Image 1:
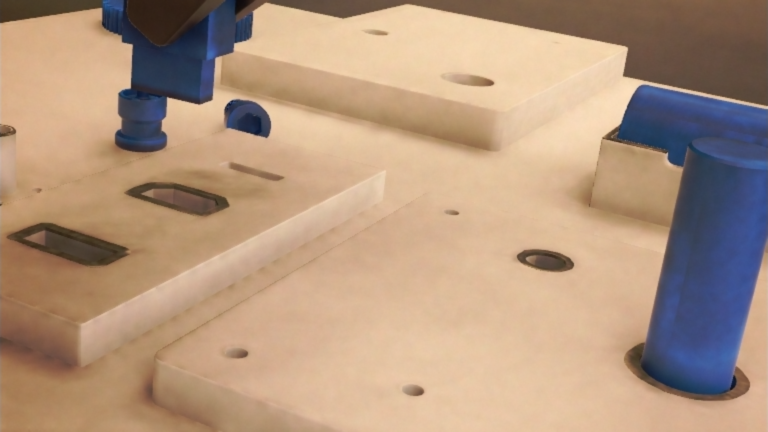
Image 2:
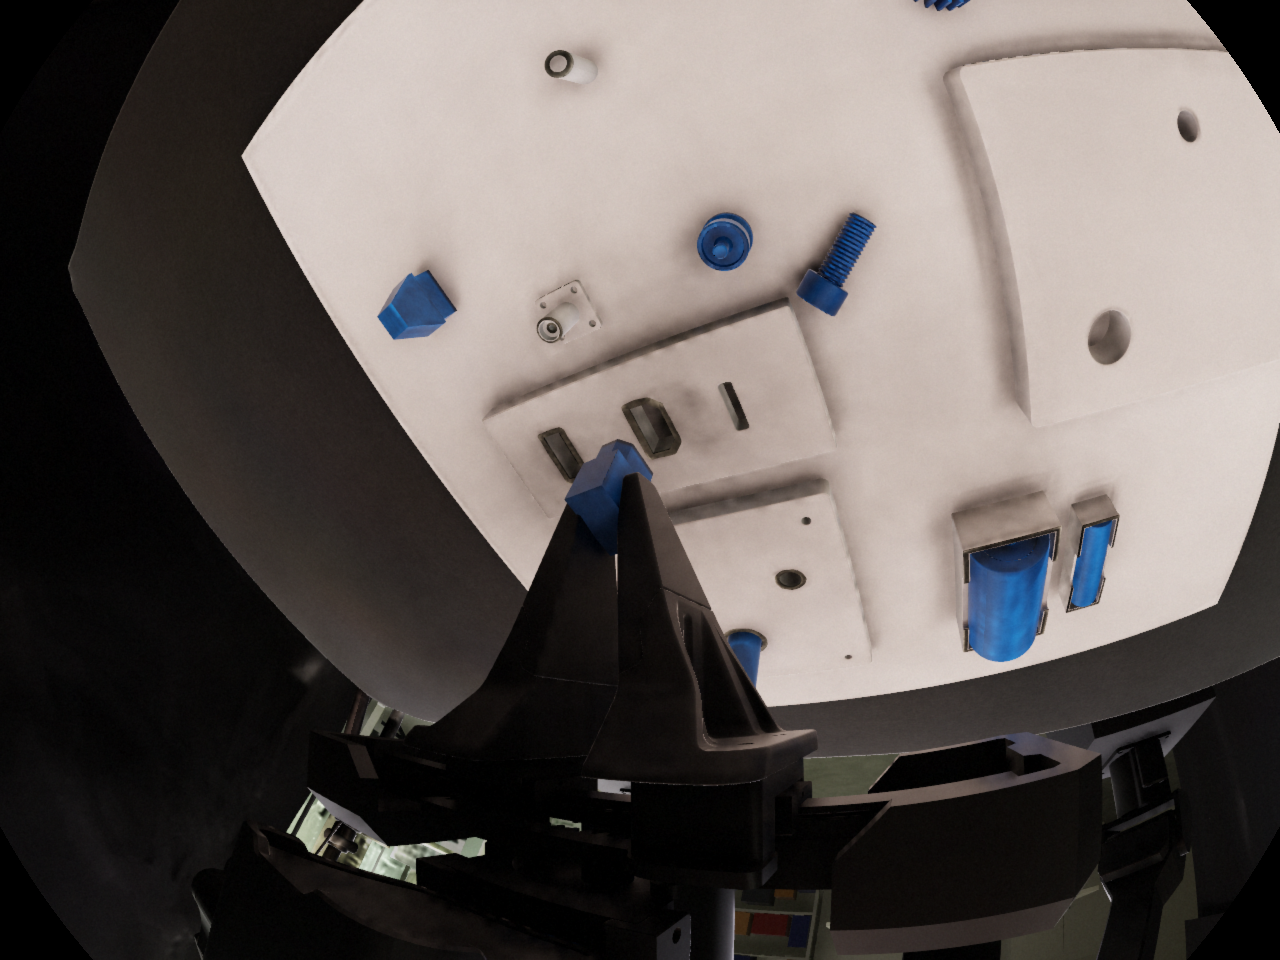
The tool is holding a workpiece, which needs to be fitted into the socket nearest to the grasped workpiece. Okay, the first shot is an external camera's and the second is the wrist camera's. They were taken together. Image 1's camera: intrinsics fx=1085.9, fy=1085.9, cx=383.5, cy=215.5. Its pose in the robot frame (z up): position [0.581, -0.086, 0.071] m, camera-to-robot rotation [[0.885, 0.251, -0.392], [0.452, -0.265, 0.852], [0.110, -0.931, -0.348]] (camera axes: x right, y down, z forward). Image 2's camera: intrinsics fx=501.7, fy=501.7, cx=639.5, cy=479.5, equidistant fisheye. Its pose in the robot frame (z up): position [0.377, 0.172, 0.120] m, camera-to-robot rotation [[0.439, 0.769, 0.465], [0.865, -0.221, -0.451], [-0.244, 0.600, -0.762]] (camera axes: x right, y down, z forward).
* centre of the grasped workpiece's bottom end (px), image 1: (175, 93)
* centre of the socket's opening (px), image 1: (181, 197)
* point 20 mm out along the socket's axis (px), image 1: (185, 112)
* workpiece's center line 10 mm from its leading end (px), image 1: (177, 48)
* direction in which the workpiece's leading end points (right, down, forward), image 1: [-0.12, 0.93, 0.34]
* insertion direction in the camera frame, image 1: [-0.11, 0.93, 0.35]
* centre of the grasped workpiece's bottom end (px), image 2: (630, 463)
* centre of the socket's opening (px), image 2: (654, 428)
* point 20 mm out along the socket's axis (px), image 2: (639, 463)
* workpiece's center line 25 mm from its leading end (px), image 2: (606, 521)
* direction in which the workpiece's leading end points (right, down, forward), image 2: [0.23, -0.60, 0.76]
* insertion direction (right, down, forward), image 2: [0.24, -0.60, 0.76]
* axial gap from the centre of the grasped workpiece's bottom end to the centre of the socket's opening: 23.9 mm
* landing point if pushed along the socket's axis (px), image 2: (649, 421)
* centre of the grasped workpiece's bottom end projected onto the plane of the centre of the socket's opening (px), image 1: (170, 194)

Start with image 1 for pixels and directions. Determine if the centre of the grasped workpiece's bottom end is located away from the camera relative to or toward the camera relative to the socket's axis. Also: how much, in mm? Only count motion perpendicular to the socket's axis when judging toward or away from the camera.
away, 1.5 mm
